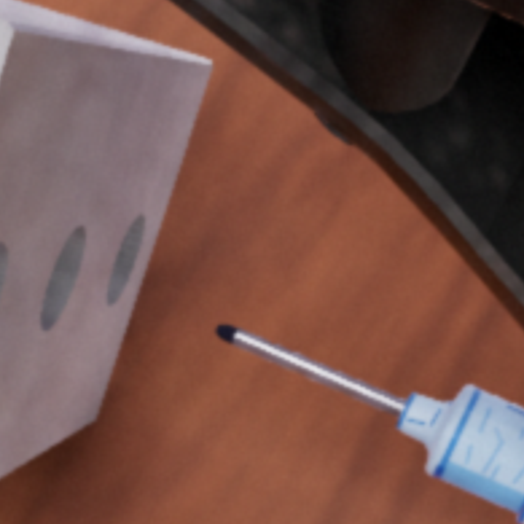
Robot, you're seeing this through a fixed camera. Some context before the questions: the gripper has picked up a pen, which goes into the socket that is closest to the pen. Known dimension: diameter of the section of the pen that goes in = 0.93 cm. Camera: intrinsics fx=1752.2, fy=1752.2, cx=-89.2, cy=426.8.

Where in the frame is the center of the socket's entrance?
[63, 278]

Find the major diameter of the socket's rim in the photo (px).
112

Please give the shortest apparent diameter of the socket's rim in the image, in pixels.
25

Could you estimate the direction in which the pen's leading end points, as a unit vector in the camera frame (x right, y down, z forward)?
[-0.87, -0.42, 0.28]

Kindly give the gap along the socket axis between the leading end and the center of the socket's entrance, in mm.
16.0

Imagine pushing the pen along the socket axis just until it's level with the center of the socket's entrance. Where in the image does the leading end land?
[65, 274]

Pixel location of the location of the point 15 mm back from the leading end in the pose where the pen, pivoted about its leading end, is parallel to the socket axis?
[365, 381]

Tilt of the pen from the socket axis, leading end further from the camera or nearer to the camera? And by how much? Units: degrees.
0°

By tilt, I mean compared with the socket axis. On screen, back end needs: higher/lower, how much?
Higher, 4°

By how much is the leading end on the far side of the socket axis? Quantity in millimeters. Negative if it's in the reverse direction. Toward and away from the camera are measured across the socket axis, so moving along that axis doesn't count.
0.4

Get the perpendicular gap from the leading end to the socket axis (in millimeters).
0.6
